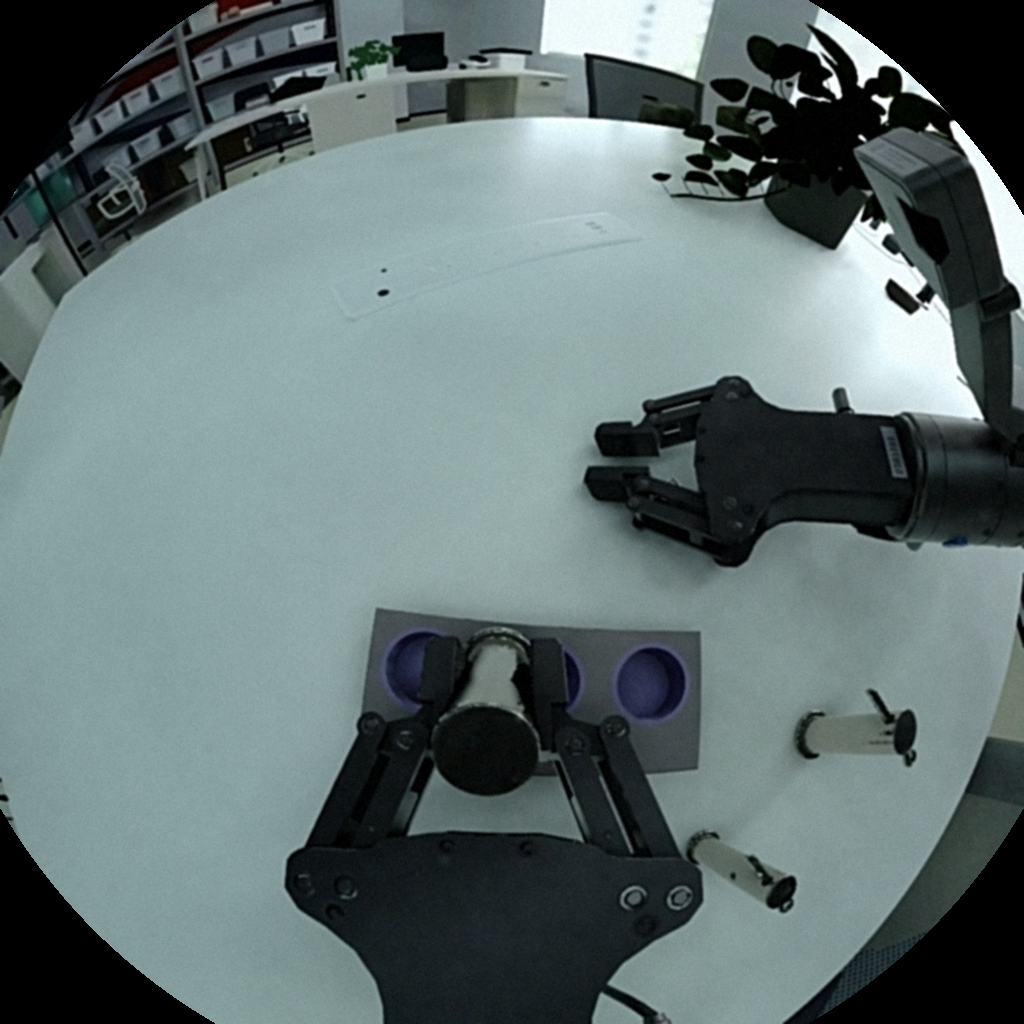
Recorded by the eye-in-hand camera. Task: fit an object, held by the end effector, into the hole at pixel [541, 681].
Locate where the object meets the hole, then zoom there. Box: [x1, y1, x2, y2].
[350, 480, 670, 800]
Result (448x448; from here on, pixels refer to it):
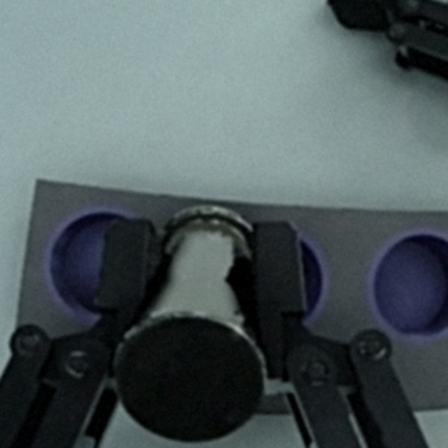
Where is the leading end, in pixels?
[208, 258]
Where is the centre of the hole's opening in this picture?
[267, 282]
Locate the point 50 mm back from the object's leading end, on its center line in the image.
[195, 340]
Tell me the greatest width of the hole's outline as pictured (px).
110 px
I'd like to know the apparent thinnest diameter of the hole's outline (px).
107 px
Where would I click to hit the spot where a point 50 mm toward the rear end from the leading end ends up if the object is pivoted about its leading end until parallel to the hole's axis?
[214, 238]
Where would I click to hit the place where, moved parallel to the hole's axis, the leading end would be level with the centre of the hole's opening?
[207, 260]
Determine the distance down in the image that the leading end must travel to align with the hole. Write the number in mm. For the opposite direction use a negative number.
+5.5
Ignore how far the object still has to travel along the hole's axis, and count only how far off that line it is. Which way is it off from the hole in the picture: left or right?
Left
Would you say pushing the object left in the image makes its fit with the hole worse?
Yes
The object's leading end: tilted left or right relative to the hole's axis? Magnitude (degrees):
Right, 3°
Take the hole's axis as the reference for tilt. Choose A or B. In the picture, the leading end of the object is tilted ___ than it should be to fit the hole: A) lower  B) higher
B
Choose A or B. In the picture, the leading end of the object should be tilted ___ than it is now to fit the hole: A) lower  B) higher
A
